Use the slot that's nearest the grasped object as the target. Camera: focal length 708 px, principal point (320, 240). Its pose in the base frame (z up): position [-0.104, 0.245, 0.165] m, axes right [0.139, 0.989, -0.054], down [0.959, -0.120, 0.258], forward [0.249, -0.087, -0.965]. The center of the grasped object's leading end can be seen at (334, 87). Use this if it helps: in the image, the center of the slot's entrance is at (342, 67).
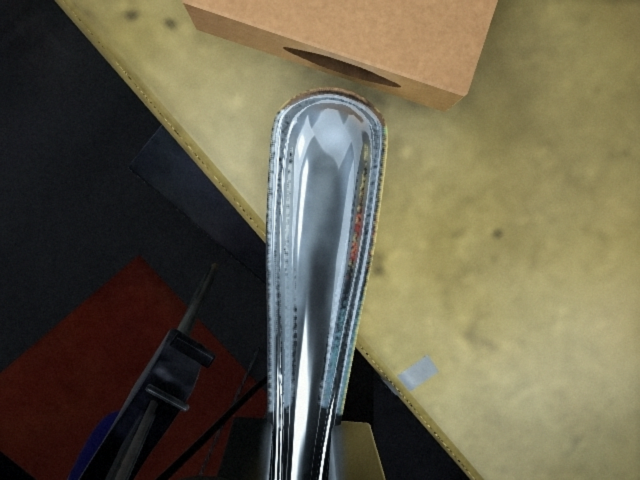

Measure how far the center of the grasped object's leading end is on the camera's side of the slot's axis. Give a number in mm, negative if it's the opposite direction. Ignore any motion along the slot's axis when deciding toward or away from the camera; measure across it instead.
-2.7
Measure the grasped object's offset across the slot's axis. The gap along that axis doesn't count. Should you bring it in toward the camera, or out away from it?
In toward the camera
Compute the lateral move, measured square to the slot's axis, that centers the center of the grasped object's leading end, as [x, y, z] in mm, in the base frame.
[-0.5, 0.5, 2.6]
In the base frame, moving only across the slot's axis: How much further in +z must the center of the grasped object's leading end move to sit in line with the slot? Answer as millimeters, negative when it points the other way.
2.6
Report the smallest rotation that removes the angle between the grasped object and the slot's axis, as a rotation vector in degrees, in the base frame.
[3, -1, -12]
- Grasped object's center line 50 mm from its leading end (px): (308, 365)
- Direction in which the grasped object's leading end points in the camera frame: [0.09, -1.00, 0.00]
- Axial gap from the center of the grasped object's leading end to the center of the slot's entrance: 3.2 mm
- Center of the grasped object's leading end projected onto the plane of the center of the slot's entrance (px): (340, 70)
